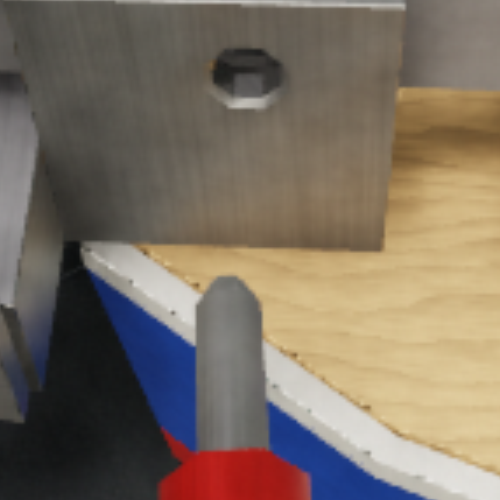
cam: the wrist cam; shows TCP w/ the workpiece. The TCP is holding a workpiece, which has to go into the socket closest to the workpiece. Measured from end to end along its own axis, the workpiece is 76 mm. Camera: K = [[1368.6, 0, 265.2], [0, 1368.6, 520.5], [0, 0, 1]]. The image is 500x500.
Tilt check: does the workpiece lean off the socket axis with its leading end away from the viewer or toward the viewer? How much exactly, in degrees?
14 degrees away
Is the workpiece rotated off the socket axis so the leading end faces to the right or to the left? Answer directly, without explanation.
Left
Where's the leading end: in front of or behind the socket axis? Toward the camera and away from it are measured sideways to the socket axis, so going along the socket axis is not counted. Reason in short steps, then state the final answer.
Leading end at x=227, y=286, socket at x=246, y=78
Gap along the axis ≈ 30.9 mm
Pushed straight in, it lands at x=245, y=90
Its miss has a component of 11.9 px away from the viewer
Scale that way ≈ 5.25 px/mm
Offset = 11.9 / 5.25 = 2.3 mm
Answer: Behind
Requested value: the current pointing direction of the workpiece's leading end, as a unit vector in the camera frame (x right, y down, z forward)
[-0.04, -0.79, 0.61]
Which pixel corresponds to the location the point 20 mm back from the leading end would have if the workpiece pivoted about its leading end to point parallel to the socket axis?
x=214, y=429
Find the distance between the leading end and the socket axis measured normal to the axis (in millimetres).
2.3
